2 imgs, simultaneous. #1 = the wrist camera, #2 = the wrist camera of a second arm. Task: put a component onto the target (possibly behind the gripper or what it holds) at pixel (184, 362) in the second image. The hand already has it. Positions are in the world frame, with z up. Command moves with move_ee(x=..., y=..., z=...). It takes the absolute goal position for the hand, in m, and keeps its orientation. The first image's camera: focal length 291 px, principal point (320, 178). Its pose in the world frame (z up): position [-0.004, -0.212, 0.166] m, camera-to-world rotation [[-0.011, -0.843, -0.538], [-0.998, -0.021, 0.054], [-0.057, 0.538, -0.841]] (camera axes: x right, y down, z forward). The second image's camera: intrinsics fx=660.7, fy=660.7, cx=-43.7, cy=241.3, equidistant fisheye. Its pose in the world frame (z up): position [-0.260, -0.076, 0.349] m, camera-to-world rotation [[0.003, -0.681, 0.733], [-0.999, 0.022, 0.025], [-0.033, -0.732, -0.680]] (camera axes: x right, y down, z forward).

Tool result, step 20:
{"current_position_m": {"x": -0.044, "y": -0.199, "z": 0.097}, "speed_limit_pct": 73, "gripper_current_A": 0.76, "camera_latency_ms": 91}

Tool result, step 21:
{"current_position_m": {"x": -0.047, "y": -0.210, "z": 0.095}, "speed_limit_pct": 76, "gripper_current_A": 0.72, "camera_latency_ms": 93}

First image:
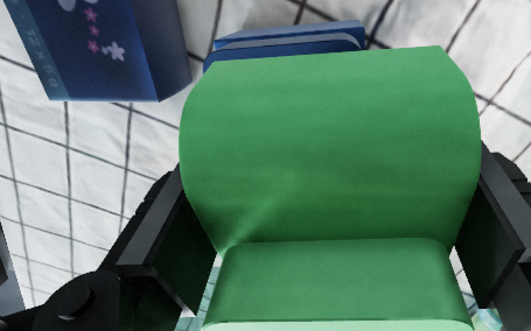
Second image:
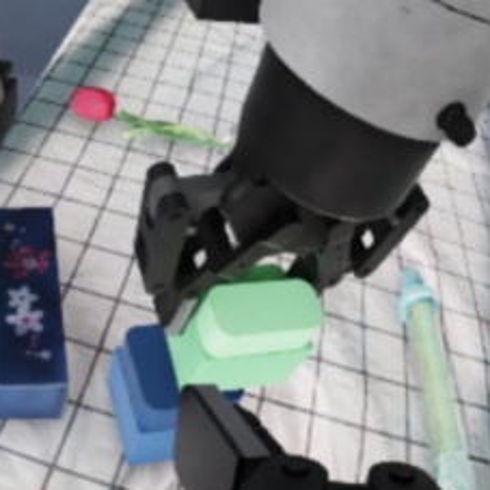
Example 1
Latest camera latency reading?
93 ms

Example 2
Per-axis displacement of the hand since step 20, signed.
{"x": -0.003, "y": -0.011, "z": -0.002}
